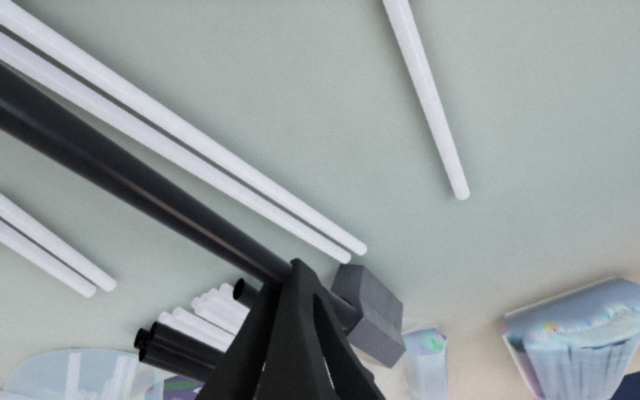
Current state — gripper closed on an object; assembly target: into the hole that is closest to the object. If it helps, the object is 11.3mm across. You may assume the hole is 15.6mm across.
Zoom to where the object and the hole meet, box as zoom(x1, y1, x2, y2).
zoom(300, 260, 400, 360)
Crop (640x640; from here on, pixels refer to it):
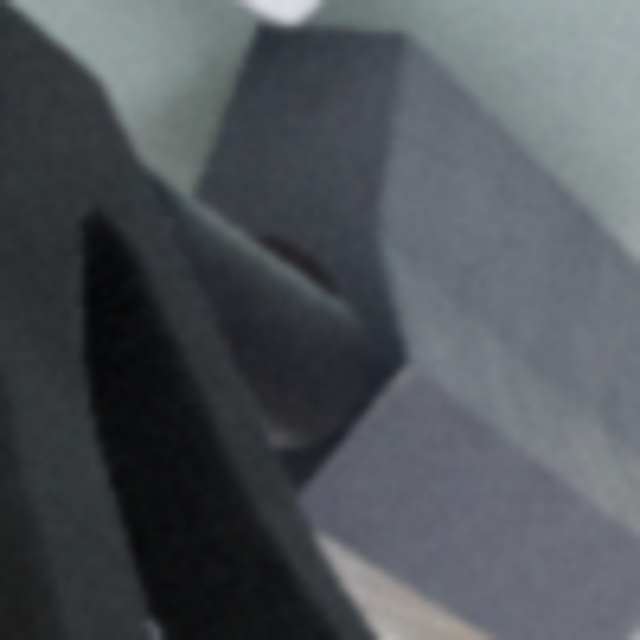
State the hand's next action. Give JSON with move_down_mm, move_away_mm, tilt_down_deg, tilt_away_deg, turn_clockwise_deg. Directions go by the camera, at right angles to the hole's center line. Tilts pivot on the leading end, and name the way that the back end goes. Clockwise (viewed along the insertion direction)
{"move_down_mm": 0.3, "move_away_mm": 6.1, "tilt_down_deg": -2, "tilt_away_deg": 0, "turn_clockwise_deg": 0}
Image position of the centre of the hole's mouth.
(248, 337)
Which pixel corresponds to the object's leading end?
(300, 369)
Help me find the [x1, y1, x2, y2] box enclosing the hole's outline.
[159, 237, 341, 441]
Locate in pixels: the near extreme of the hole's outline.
(322, 389)
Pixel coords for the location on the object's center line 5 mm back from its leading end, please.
(268, 349)
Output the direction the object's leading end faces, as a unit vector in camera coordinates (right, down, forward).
[0.51, 0.51, 0.69]
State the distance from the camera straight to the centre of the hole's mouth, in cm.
19.4 cm
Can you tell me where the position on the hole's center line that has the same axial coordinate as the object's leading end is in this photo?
(241, 331)
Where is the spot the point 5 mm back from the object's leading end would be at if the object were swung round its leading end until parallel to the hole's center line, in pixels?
(269, 347)
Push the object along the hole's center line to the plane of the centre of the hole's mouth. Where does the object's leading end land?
(307, 374)
